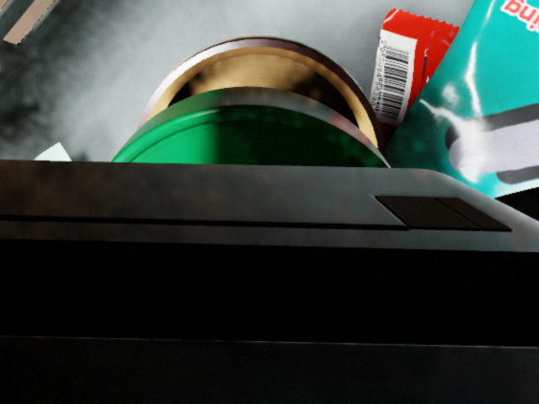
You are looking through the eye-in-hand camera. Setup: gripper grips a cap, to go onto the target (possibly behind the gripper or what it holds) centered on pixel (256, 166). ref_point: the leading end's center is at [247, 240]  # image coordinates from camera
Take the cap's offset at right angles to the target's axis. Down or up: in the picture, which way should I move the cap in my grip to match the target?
up
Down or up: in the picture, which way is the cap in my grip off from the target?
down
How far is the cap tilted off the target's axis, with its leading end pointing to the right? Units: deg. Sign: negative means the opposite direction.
-0.3
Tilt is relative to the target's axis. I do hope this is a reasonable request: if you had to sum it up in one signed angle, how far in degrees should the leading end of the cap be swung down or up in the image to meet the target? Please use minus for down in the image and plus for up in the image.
-10.2°
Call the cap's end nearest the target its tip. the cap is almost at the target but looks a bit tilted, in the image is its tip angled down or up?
its tip is angled up.
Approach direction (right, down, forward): [0.10, -0.03, 0.99]
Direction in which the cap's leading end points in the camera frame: [0.09, -0.21, 0.97]
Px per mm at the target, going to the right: 4.3
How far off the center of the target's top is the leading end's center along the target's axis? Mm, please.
Can't tell exactly from nearly end-on: roughly 1 to 16 mm. A look from the side would settle it.
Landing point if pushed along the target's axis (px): [248, 231]
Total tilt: 10.2°
